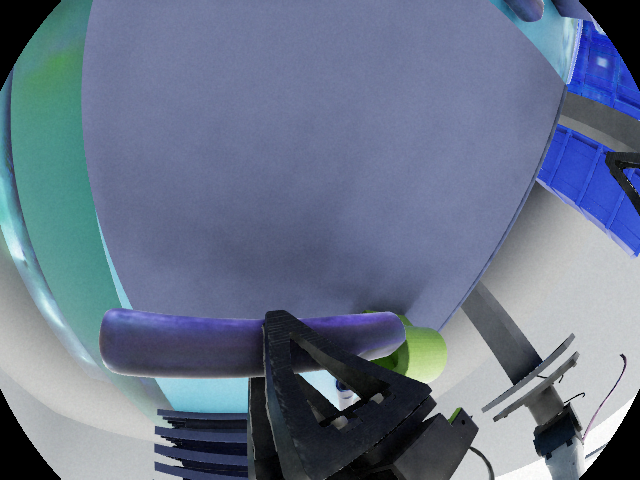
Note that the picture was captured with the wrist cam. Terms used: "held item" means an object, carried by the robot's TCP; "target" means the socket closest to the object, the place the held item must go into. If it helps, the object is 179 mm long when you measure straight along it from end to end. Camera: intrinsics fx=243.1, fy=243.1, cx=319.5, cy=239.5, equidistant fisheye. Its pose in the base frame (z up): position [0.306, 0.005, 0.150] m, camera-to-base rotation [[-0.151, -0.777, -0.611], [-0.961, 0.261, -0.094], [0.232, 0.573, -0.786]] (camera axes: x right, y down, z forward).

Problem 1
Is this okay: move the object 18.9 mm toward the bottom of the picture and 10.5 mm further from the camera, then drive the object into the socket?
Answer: No. Swing the object's back end 9.6 degrees toward the top of the picture, pivoting on its leading end. Then make that move, and guide it straight in.

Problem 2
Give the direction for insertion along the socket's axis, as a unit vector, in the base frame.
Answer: [-0.63, -0.78, 0.00]

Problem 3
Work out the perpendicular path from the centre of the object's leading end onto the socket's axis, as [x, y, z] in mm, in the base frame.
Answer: [-15.1, 12.3, 9.5]

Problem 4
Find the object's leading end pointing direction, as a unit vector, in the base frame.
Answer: [-0.54, -0.83, -0.13]
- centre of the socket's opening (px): x=381, y=357
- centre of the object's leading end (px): x=389, y=333
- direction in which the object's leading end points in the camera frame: [0.85, 0.13, 0.51]
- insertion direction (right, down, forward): [0.84, 0.29, 0.46]
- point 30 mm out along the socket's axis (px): x=352, y=357
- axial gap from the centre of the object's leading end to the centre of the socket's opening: 4.4 mm
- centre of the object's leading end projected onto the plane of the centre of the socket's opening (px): x=392, y=333
